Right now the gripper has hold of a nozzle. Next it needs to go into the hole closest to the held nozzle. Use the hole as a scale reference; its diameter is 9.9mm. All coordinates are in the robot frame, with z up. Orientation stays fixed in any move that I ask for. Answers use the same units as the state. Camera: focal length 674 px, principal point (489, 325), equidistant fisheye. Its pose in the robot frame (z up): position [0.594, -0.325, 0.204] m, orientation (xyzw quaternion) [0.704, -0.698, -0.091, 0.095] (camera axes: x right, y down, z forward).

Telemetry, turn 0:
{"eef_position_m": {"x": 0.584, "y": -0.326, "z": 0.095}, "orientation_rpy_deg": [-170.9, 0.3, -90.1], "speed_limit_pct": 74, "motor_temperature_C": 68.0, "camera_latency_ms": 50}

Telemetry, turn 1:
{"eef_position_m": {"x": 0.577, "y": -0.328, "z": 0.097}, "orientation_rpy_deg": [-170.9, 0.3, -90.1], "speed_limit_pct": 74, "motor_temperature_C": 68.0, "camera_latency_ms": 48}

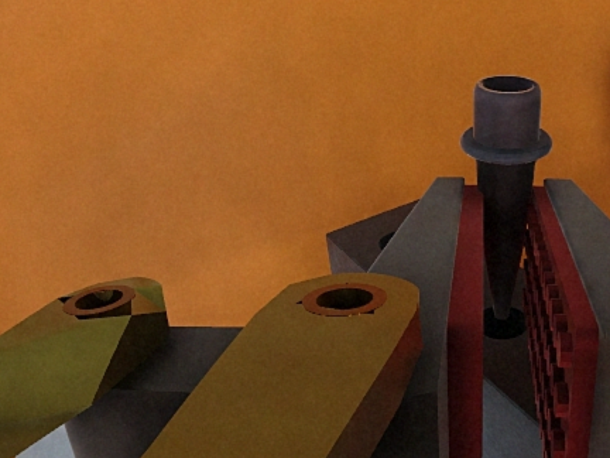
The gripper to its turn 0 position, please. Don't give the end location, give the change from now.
{"x": 0.007, "y": 0.002, "z": -0.002}
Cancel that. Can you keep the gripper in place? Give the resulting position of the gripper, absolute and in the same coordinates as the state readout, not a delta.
{"x": 0.577, "y": -0.328, "z": 0.097}
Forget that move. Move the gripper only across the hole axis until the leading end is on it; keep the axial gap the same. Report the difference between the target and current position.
{"x": 0.002, "y": 0.000, "z": -0.005}
